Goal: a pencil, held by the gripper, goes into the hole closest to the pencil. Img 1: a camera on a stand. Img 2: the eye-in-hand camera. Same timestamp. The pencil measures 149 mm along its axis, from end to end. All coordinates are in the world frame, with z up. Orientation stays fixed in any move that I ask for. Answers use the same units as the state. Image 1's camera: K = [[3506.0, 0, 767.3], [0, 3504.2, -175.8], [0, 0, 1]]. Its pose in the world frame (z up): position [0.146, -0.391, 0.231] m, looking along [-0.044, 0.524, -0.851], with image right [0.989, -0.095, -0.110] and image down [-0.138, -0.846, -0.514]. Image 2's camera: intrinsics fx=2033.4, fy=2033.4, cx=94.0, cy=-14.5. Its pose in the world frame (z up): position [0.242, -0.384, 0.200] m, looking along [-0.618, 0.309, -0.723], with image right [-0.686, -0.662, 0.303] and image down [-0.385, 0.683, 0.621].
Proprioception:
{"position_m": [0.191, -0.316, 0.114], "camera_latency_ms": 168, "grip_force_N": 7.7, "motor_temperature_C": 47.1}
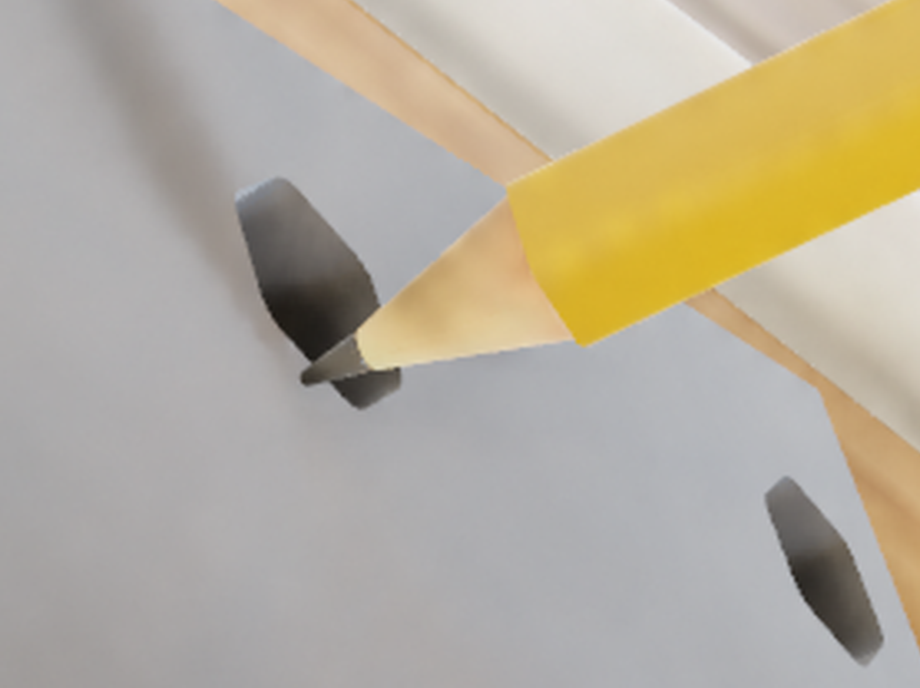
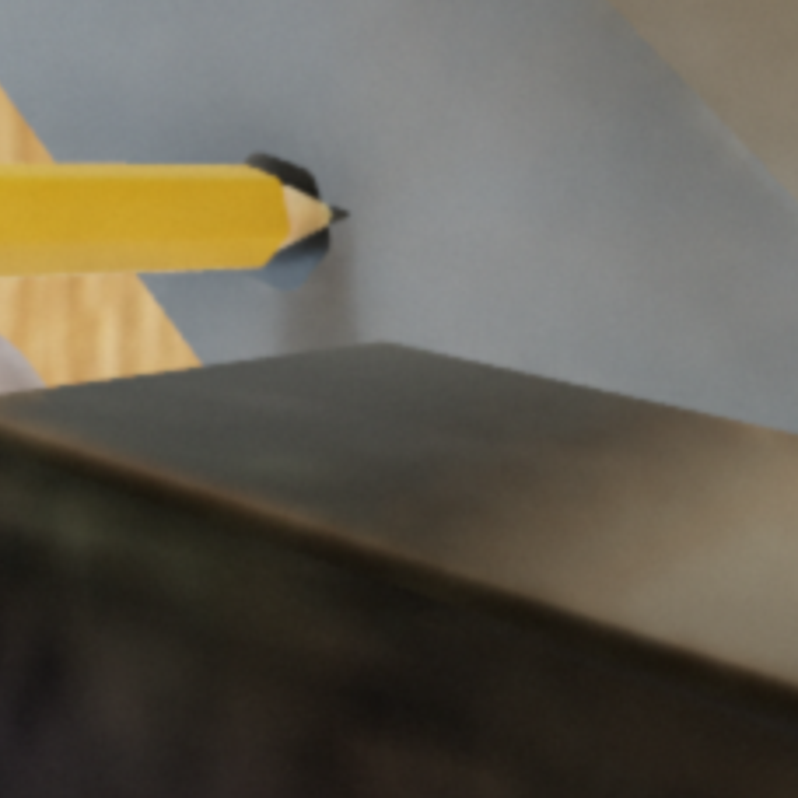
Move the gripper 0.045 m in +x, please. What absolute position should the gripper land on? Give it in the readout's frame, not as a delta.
[0.236, -0.316, 0.114]
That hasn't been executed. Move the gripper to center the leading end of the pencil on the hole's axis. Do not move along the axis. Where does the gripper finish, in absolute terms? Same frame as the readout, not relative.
[0.191, -0.310, 0.109]
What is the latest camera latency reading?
168 ms
